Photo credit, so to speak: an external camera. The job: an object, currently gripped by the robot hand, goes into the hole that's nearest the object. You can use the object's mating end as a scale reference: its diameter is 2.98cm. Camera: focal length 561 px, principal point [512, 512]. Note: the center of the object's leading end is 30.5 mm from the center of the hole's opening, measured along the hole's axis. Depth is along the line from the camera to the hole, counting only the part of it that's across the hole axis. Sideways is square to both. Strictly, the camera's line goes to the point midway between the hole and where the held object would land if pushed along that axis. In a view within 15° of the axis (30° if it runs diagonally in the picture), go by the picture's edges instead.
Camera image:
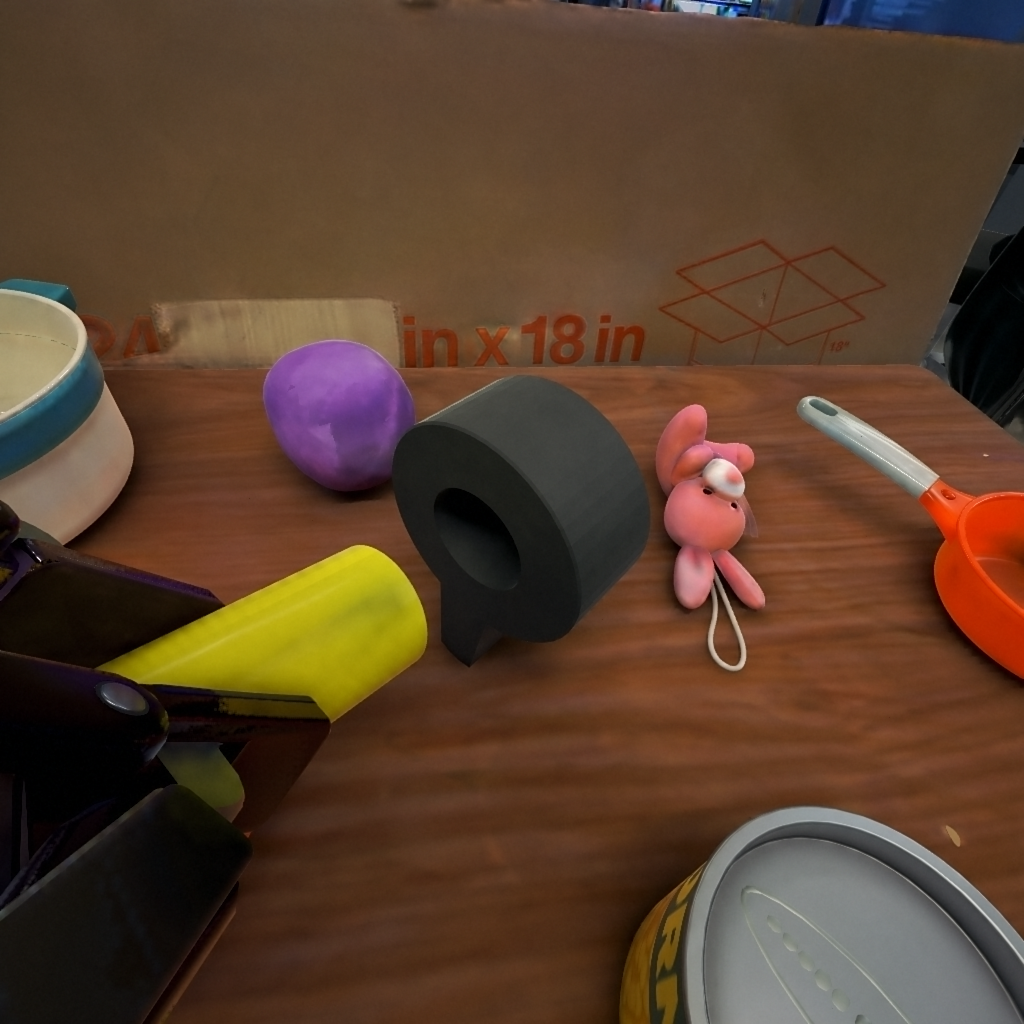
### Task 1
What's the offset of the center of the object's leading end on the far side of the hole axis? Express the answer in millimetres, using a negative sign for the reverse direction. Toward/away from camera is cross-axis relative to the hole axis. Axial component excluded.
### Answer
-1
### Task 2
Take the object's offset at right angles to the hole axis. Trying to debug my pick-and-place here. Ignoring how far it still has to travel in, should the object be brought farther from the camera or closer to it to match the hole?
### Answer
Farther
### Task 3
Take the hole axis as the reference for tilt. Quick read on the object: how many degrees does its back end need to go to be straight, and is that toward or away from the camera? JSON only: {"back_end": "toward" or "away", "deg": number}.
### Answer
{"back_end": "away", "deg": 12}
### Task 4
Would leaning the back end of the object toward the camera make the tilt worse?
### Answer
Yes
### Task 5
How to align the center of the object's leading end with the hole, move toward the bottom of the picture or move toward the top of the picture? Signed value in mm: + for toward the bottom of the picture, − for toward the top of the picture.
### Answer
1
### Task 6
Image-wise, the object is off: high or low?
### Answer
High
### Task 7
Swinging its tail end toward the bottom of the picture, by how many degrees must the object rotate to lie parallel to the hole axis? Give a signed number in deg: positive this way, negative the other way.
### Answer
6
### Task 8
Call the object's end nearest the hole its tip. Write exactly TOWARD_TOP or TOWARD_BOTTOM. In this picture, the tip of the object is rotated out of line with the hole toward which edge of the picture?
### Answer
TOWARD_BOTTOM
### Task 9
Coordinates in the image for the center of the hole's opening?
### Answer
[475, 540]
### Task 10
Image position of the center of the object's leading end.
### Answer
[381, 604]
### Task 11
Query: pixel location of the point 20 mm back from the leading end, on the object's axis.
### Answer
[304, 650]
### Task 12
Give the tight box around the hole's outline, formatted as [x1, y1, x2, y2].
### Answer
[433, 487, 521, 590]
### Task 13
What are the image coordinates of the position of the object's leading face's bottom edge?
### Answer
[416, 660]
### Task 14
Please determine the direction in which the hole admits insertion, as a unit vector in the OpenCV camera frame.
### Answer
[0.65, -0.50, 0.57]
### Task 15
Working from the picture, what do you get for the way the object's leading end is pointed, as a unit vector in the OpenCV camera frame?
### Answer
[0.61, -0.34, 0.72]
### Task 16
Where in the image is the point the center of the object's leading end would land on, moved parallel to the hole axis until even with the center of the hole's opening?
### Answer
[474, 535]
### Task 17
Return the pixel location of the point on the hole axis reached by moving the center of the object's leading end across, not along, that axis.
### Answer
[383, 610]
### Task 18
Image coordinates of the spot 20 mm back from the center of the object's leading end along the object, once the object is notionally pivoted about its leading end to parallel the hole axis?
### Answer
[305, 662]
